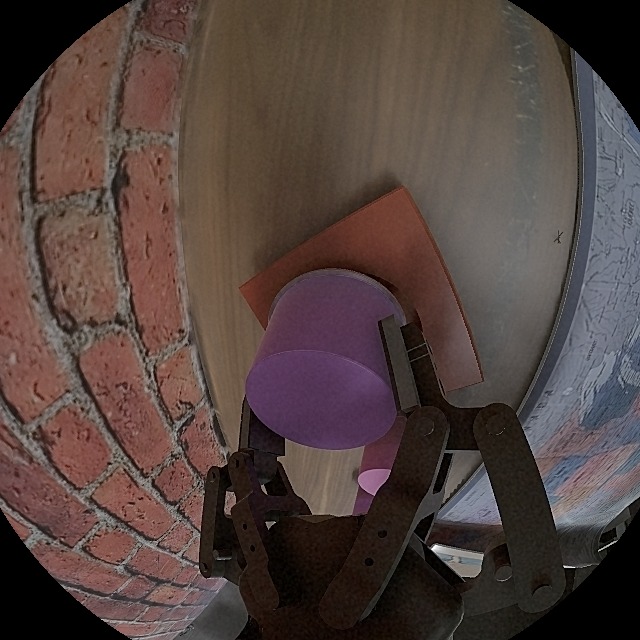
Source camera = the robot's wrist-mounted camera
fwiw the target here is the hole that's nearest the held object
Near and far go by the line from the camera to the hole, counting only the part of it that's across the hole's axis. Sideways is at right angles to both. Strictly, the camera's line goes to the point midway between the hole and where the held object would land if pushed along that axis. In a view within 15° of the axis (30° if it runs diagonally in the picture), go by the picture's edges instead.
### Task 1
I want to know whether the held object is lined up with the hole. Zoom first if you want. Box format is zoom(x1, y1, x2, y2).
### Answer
zoom(190, 190, 510, 510)
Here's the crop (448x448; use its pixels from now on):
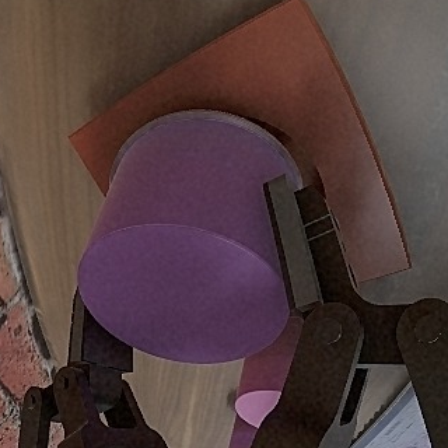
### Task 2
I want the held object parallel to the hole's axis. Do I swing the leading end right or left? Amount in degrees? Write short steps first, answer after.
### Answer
Leading end at [205, 202]
50 mm back along its center line: [180, 303]
If it were straight, that would be at [145, 286]
The difference has a component of 38.8 px right
At about 3.59 px/mm, that's 38.8 / 3.59 = 10.8 mm
Its tail end leans asin(10.8 / 50) = 12° that way, so its leading end points left
Answer: right, 12°
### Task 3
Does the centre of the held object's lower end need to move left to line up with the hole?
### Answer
no
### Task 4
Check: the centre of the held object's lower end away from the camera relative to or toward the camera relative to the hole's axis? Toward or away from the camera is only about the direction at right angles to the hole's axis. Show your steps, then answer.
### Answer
Leading end at [205, 202], hole at [232, 205]
Gap along the axis ≈ 13.3 mm
Pushed straight in, it lands at [215, 187]
Its miss has a component of 6.6 px toward the camera
Scale that way ≈ 2.02 px/mm
Offset = 6.6 / 2.02 = 3.3 mm
Answer: toward
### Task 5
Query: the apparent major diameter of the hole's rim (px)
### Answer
184 px
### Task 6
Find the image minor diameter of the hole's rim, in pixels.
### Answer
156 px
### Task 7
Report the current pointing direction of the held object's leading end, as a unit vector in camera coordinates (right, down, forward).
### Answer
[0.18, -0.52, 0.84]
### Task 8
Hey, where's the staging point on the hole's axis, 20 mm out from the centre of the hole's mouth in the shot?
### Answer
[218, 231]
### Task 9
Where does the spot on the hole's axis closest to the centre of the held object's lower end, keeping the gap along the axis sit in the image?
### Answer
[223, 221]
